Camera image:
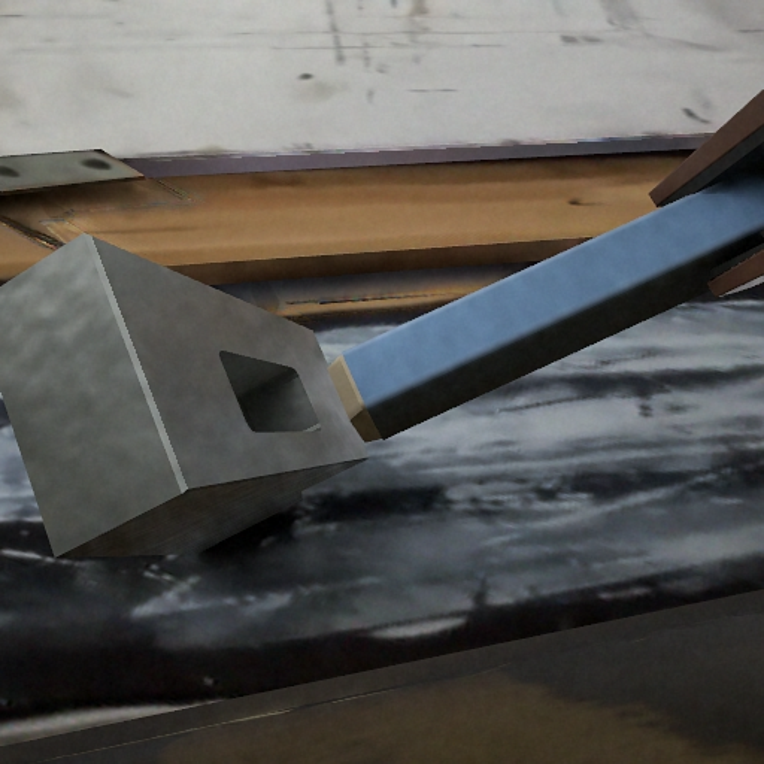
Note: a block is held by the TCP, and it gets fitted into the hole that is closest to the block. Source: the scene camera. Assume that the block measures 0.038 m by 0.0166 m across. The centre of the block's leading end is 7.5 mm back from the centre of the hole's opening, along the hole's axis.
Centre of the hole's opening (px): (276, 395)
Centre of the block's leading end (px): (347, 407)
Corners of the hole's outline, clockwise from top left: (216, 348), (295, 368), (323, 431), (250, 432)
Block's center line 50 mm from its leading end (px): (514, 331)
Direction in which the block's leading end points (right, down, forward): [-0.91, 0.41, -0.03]
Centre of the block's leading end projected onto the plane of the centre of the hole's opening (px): (323, 419)
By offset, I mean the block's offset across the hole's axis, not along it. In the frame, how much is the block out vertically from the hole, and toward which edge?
10.9 mm, toward the bottom edge
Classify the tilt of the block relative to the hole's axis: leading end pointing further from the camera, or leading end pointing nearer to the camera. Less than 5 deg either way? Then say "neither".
Nearer
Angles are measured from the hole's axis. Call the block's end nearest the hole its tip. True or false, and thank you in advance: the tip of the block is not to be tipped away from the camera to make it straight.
False
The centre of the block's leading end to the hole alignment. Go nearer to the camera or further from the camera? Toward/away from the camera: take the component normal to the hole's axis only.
Nearer
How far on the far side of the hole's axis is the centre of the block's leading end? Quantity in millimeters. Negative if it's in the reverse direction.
22.3
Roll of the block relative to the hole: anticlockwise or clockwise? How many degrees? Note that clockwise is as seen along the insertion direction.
Clockwise, 8 deg
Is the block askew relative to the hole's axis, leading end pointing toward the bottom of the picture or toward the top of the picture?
Up
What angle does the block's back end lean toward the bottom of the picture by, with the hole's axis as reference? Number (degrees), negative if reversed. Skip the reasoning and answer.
3
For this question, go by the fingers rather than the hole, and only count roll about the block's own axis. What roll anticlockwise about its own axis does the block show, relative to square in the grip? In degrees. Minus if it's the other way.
-6
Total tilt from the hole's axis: 13 deg
